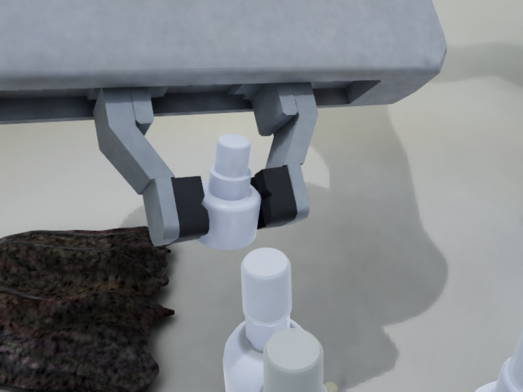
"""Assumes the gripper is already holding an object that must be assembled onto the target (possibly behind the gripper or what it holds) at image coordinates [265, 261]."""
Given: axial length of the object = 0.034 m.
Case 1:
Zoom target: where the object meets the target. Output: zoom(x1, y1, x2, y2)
zoom(120, 100, 310, 290)
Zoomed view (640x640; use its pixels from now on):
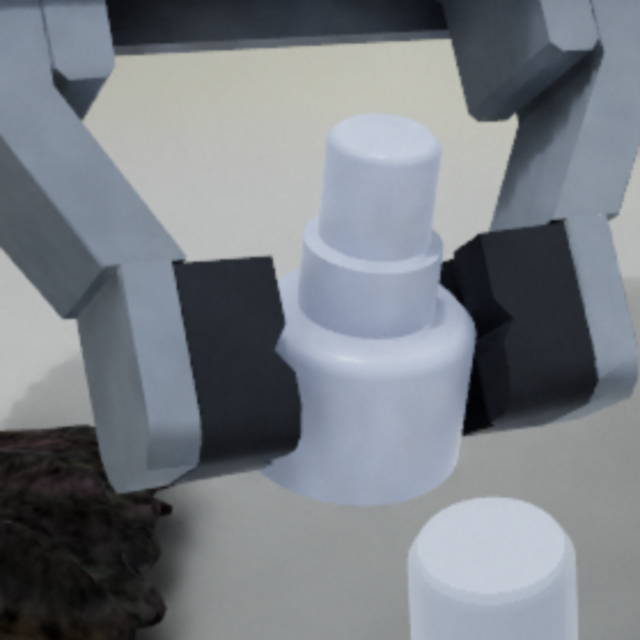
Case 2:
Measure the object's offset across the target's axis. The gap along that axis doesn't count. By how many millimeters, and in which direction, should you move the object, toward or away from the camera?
2.7 mm toward the camera
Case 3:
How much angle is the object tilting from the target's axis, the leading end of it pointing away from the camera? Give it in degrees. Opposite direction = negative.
-3
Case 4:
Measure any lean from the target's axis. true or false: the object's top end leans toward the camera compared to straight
false
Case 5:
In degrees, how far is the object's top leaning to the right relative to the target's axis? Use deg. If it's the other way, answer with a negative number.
+9
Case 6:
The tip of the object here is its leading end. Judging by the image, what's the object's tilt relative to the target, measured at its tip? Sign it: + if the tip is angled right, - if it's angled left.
-9°
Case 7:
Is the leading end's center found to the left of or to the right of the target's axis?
Left
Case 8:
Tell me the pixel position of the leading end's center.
x=350, y=441
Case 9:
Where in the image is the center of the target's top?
x=491, y=543
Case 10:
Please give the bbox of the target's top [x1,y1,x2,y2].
[412, 493, 570, 597]
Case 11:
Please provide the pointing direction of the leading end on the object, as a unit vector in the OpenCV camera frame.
[-0.13, 0.86, 0.50]
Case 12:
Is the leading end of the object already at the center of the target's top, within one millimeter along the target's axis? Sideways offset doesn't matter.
No
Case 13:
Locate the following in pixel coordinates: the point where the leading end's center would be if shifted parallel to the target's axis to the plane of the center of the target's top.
x=358, y=535
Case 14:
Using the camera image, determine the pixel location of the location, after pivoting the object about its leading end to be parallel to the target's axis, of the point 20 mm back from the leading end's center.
x=335, y=272
